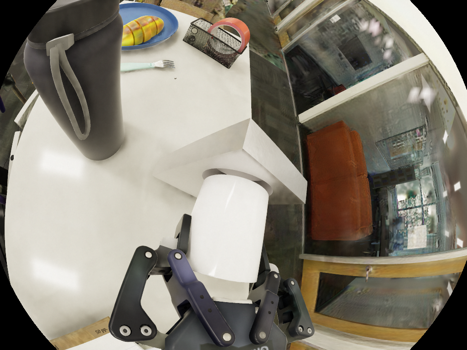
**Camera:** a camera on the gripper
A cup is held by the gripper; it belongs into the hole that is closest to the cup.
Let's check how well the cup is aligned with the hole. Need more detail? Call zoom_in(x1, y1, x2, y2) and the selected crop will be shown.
zoom_in(160, 140, 330, 310)
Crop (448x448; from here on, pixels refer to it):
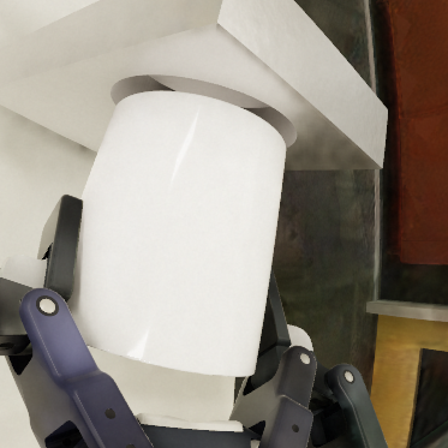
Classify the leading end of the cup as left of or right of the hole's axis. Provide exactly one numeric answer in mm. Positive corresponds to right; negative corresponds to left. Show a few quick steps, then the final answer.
Leading end at (199, 135), hole at (202, 120)
Gap along the axis ≈ 4.9 mm
Pushed straight in, it lands at (202, 123)
Its miss has a component of 0.7 px right
Scale that way ≈ 2.68 px/mm
Offset = 0.7 / 2.68 = 0.3 mm
Final answer: 0.3
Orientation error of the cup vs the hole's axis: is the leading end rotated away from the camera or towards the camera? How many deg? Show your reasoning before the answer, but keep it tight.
If it were straight, the cup would be seen about 73° from end-on
It's seen about 67° from end-on
Its tail end leans 73 - 67 = 6° towards the camera, so its leading end points away from the camera
Final answer: 6° away
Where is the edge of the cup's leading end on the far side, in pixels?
(191, 162)
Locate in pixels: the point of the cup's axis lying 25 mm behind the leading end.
(183, 198)
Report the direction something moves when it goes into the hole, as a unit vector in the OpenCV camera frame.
[0.24, -0.89, 0.38]
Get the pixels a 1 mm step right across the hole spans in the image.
2.7
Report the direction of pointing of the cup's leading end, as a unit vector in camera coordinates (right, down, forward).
[0.23, -0.86, 0.46]
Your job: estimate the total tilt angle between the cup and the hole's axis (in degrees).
6
